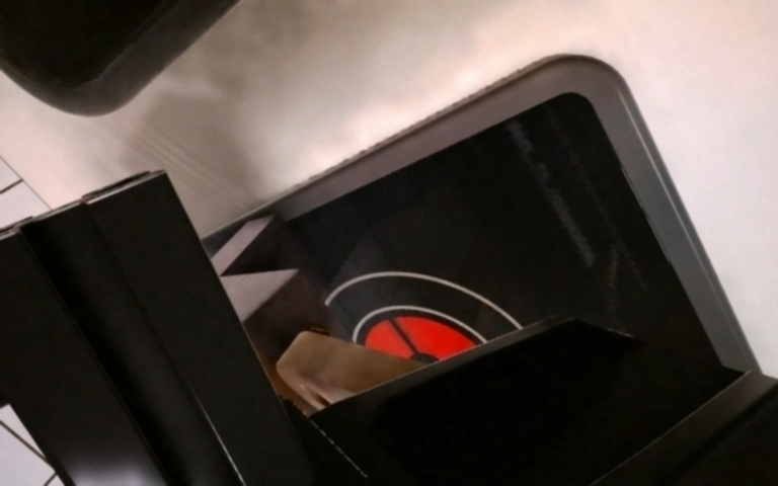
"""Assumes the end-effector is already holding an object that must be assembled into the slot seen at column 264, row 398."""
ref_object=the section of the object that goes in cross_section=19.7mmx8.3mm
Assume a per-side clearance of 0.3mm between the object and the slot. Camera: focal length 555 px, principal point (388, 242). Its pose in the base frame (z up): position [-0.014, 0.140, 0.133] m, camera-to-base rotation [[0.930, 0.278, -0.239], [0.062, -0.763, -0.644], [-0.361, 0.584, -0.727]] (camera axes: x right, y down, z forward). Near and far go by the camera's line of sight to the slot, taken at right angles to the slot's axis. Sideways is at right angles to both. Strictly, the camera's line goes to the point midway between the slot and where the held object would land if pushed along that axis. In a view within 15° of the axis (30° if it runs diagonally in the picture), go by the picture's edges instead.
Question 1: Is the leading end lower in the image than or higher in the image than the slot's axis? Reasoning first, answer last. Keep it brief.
Leading end at (302, 370), slot at (264, 398)
Gap along the axis ≈ 6.3 mm
Pushed straight in, it lands at (288, 367)
Its miss has a component of 36.5 px up in the image
Scale that way ≈ 5.02 px/mm
Offset = 36.5 / 5.02 = 7.3 mm
=> higher

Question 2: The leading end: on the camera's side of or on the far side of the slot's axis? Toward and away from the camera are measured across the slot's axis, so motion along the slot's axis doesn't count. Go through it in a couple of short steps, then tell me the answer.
Leading end at (302, 370), slot at (264, 398)
Gap along the axis ≈ 6.3 mm
Pushed straight in, it lands at (288, 367)
Its miss has a component of 13.2 px away from the camera
Scale that way ≈ 4.37 px/mm
Offset = 13.2 / 4.37 = 3.0 mm
=> far side

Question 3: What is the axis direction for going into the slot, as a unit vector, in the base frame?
[-0.71, -0.62, -0.33]

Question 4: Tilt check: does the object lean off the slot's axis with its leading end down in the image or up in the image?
up

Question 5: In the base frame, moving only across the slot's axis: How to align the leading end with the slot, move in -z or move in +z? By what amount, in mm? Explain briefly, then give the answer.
Move down in the image ≈ 7.3 mm, along [0.08, -0.54, 0.84]
Move away from the camera ≈ -3.0 mm, along [0.70, -0.57, -0.43]
z: 7.3 × 0.84 + -3.0 × -0.43 = 7.4 mm
=> 7.4 mm +z

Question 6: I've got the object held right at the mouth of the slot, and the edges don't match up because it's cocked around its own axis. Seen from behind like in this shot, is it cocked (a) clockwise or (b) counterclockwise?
b

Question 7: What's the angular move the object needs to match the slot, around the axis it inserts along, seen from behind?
8 degrees clockwise

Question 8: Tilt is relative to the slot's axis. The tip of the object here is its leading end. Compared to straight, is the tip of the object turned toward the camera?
Yes

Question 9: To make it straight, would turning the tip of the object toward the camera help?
No
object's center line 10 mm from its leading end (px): (330, 380)
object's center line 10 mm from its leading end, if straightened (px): (326, 375)
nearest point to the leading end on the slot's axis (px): (277, 403)
